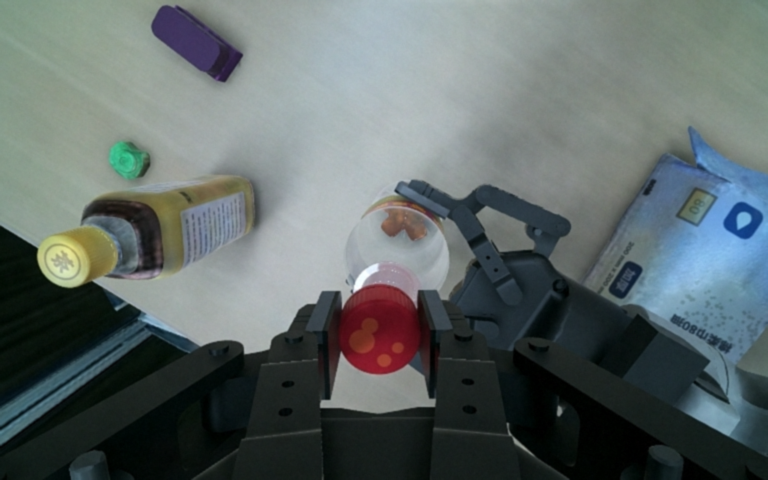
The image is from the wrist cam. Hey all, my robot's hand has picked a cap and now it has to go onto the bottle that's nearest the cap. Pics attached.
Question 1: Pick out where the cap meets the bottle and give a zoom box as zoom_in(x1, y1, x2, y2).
zoom_in(280, 220, 440, 380)
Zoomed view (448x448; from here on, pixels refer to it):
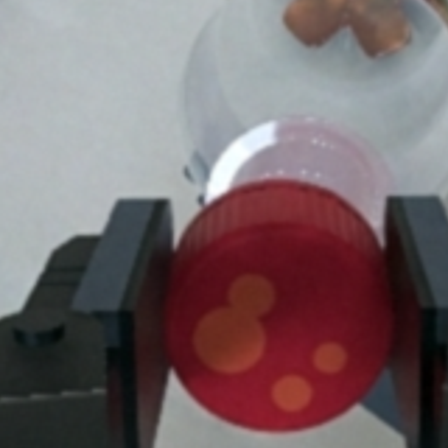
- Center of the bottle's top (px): [292, 244]
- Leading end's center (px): [278, 280]
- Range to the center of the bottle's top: 18.9 cm
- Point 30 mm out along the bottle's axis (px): [275, 333]
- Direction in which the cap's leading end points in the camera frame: [-0.02, -0.24, 0.97]
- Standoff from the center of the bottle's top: 0.0241 m
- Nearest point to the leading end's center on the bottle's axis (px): [279, 313]
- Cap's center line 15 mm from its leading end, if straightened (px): [267, 331]
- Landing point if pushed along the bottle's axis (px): [292, 214]
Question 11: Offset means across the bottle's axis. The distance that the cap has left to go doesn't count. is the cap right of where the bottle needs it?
no
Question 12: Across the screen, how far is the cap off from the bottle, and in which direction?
1.0 mm to the left
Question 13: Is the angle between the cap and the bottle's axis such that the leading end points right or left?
Left
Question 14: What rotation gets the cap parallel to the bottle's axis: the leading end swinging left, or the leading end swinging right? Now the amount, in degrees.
Right, 6 degrees
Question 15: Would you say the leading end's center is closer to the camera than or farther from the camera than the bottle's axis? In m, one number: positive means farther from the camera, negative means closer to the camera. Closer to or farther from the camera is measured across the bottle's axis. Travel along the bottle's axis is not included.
-0.0048
